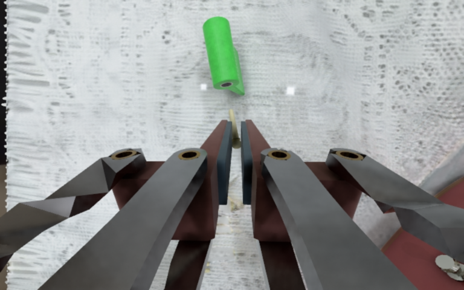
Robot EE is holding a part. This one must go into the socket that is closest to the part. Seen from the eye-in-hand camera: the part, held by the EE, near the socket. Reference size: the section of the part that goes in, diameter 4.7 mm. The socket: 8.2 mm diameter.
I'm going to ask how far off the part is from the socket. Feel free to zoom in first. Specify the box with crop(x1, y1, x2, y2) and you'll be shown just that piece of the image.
crop(170, 70, 270, 170)
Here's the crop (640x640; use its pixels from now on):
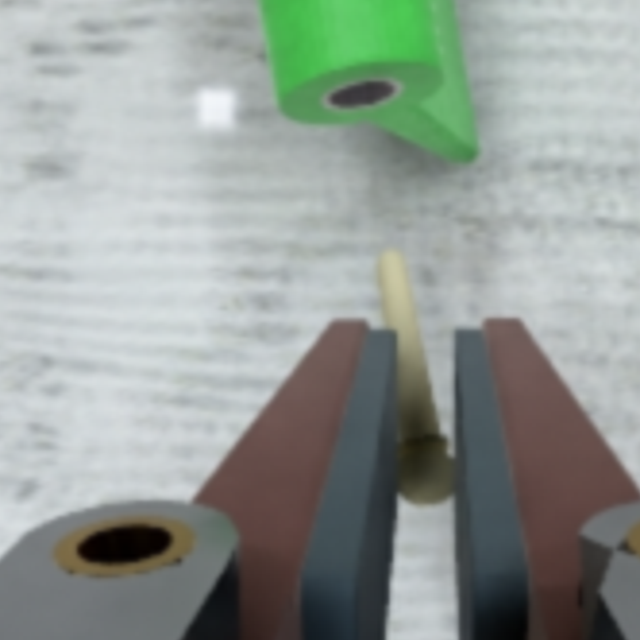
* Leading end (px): (389, 253)
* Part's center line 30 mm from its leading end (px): (431, 503)
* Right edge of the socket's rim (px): (396, 88)
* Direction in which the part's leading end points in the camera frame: [-0.16, -0.97, 0.18]
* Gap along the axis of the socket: 19 mm
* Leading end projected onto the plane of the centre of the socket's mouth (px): (360, 89)
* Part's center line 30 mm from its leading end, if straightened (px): (434, 505)

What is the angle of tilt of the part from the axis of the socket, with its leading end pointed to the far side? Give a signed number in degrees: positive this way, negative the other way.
13

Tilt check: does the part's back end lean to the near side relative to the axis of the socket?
Yes

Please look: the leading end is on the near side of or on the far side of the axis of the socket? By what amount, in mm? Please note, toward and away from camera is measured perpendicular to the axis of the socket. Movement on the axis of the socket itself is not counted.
Near side, 2 mm
